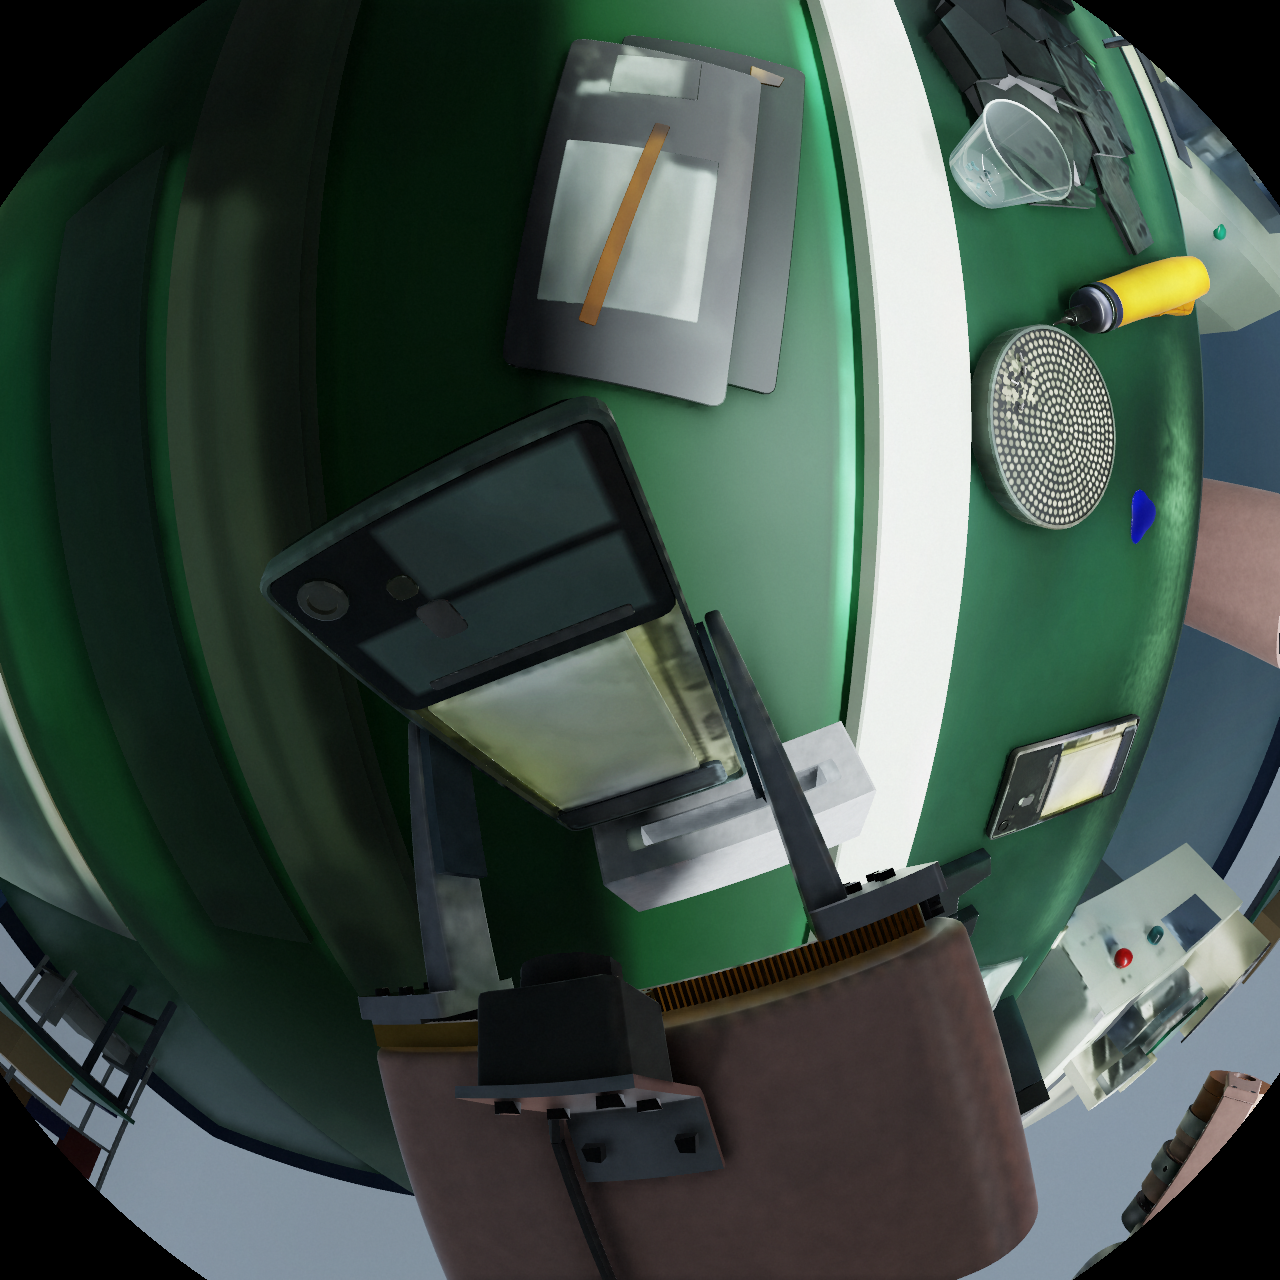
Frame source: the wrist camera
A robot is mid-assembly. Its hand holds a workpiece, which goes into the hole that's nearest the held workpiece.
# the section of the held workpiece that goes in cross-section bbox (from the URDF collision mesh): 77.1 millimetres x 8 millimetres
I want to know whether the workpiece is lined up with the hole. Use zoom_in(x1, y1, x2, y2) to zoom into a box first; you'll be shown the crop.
zoom_in(240, 340, 950, 1050)
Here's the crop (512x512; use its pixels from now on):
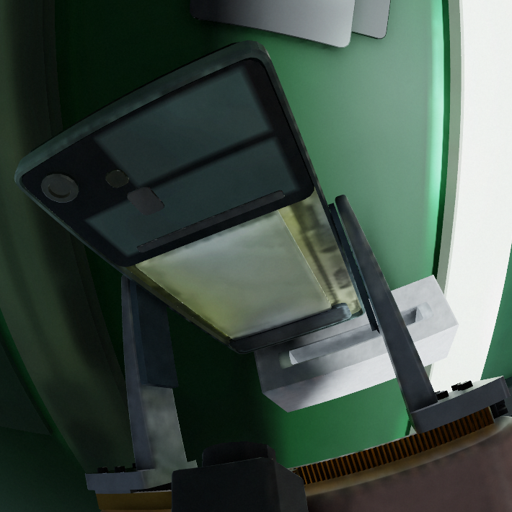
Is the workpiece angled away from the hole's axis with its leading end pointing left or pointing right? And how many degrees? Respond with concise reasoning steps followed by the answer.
Leading end at [300, 330]
50 mm back along its center line: [270, 297]
If it were straight, that would be at [277, 288]
The difference has a component of 8.9 px left
At about 2.18 px/mm, that's 8.9 / 2.18 = 4.1 mm
Its rear end leans asin(4.1 / 50) = 5° that way, so its leading end points right
Answer: Right, 5 degrees
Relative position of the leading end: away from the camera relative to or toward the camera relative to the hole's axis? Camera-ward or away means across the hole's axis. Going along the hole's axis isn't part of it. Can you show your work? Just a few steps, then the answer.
Leading end at [300, 330], hole at [356, 336]
Gap along the axis ≈ 3.8 mm
Pushed straight in, it lands at [301, 333]
Its miss has a component of 23.8 px away from the camera
Scale that way ≈ 1.6 px/mm
Offset = 23.8 / 1.6 = 14.9 mm
Answer: Away
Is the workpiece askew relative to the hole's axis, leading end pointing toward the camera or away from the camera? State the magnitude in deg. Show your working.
Leading end at [300, 330]
50 mm back along its center line: [270, 297]
If it were straight, that would be at [277, 288]
The difference has a component of 5.2 px toward the camera
At about 1.85 px/mm, that's 5.2 / 1.85 = 2.8 mm
Its rear end leans asin(2.8 / 50) = 3° that way, so its leading end points away from the camera
Answer: Away, 3 degrees
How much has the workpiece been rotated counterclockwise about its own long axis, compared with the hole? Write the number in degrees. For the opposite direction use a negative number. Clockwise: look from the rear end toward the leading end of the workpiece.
-1
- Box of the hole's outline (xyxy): [288, 306, 423, 365]
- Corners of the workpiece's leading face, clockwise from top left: [240, 342], [360, 302], [364, 315], [242, 355]
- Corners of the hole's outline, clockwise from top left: [288, 351], [417, 306], [423, 319], [291, 365]
